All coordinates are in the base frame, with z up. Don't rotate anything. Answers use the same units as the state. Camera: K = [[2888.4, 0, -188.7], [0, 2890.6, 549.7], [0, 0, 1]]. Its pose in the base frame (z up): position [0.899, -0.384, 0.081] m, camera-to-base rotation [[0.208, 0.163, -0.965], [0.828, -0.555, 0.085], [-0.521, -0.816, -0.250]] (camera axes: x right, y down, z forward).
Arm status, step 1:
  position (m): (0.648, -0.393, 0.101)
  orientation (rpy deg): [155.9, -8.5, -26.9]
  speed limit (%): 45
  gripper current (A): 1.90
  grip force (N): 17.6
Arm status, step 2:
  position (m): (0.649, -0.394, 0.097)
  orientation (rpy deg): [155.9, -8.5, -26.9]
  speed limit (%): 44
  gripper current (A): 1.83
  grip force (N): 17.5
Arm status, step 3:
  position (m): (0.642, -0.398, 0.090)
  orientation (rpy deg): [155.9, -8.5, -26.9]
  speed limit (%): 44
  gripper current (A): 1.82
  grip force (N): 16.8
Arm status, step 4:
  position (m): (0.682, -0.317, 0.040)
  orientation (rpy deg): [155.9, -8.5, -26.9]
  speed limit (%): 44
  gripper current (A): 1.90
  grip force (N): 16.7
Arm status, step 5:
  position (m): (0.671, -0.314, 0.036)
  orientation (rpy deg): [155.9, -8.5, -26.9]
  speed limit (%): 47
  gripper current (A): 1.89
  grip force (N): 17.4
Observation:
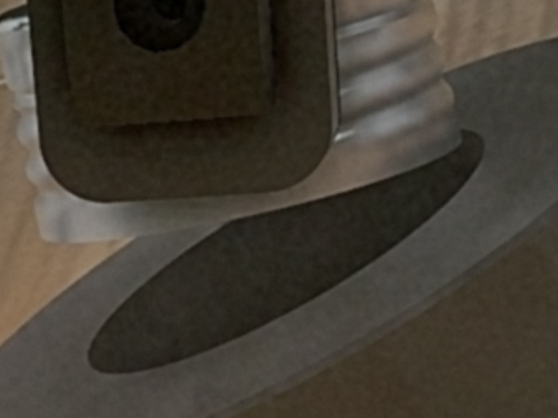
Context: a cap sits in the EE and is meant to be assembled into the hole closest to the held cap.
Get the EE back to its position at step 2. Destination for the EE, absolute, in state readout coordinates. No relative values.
(0.649, -0.394, 0.097)
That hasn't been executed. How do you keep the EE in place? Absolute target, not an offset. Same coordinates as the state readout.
(0.671, -0.314, 0.036)
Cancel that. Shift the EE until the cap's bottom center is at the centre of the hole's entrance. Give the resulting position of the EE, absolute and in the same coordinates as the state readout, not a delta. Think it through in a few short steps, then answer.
Now at (0.671, -0.314, 0.036)
Move by (0.000, 0.000, -0.006)
x: 0.671 + 0.000 = 0.671
y: -0.314 + 0.000 = -0.314
z: 0.036 - 0.006 = 0.030
=> (0.671, -0.314, 0.030)
